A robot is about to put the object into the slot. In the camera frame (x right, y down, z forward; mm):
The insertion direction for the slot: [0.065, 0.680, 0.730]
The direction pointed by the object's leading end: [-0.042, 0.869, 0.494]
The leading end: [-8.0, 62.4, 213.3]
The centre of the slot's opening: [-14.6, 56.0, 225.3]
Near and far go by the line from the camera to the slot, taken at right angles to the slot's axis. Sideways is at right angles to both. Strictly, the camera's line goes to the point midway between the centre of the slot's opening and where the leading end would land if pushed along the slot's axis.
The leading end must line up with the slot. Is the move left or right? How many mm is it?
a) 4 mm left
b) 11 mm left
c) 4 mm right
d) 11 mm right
a
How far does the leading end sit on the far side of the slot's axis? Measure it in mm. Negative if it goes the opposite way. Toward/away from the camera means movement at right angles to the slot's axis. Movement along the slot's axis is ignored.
-14
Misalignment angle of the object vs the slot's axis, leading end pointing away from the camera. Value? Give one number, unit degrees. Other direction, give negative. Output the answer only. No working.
-16
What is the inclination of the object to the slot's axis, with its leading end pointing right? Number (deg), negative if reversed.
-10
